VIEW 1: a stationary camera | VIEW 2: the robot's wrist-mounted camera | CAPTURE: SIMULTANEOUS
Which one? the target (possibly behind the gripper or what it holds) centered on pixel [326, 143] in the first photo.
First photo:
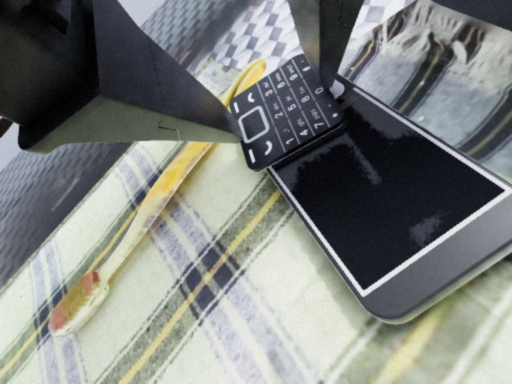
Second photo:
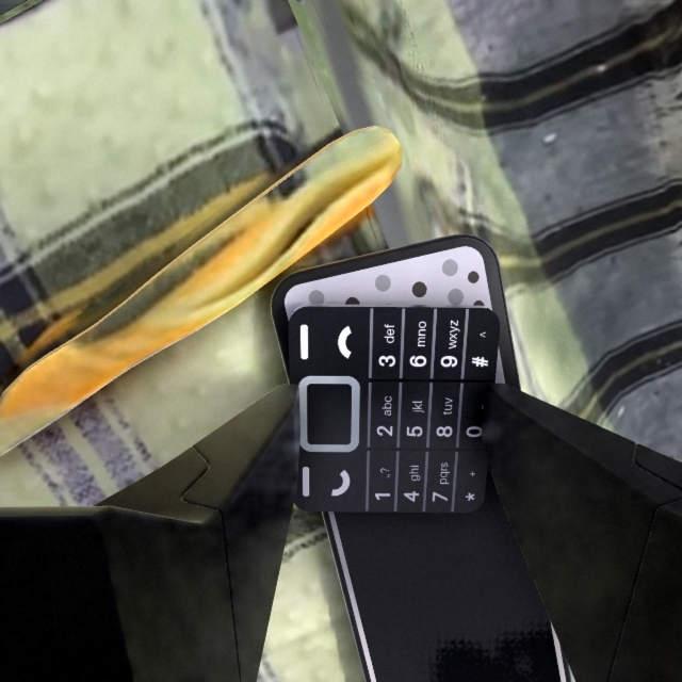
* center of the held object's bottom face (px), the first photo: (281, 112)
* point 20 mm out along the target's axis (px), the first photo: (306, 107)
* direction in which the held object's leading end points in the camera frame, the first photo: [0.48, 0.41, 0.78]
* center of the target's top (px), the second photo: (432, 516)
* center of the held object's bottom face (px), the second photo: (389, 410)
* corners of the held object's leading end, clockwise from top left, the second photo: (289, 303), (498, 305), (479, 506), (293, 504)
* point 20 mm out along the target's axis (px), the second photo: (449, 571)
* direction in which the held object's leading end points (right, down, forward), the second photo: [0.00, -0.27, 0.96]
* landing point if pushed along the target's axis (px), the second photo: (388, 406)
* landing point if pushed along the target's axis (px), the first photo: (284, 116)
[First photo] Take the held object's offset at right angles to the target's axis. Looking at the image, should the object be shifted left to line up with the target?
No
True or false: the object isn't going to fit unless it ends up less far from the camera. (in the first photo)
True
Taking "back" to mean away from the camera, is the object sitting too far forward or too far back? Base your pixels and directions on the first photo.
too far back
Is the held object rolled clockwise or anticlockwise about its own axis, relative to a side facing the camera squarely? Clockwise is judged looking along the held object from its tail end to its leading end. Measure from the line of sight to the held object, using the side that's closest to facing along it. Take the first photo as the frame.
clockwise
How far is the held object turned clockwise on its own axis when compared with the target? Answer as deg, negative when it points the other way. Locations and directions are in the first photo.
14
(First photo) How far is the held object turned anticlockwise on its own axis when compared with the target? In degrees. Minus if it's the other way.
-14
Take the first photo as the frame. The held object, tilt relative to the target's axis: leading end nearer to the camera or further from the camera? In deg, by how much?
further, 5 degrees
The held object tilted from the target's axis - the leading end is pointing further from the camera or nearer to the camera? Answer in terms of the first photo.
further
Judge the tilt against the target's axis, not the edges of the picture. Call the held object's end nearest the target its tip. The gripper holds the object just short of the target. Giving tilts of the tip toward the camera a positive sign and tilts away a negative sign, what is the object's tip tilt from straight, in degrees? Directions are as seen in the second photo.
+5°
